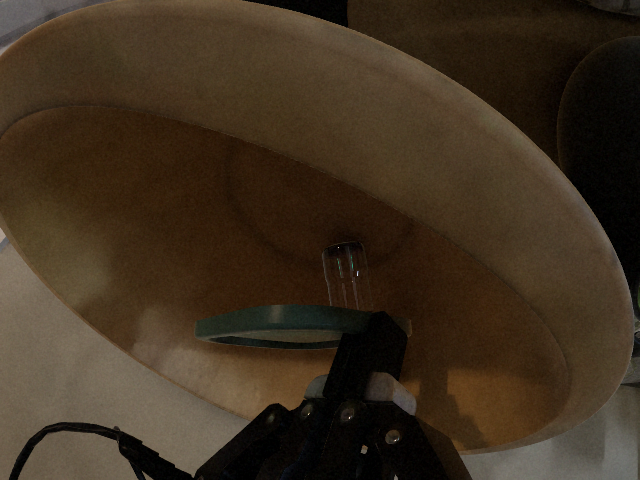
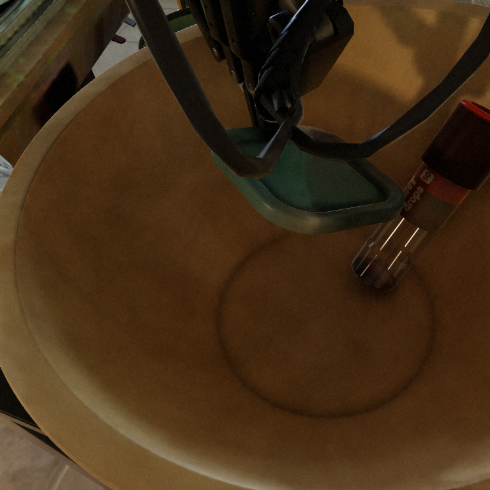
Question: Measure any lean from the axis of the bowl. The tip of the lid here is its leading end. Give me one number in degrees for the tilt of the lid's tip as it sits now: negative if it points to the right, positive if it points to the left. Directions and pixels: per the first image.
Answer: +21°
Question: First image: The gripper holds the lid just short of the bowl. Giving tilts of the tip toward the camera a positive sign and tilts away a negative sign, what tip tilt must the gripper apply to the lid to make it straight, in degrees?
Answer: -14°
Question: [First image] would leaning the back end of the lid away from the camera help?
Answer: no
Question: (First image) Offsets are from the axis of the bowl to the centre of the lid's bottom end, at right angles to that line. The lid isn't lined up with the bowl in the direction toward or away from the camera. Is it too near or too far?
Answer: Too near
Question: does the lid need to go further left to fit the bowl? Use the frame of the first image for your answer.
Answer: yes
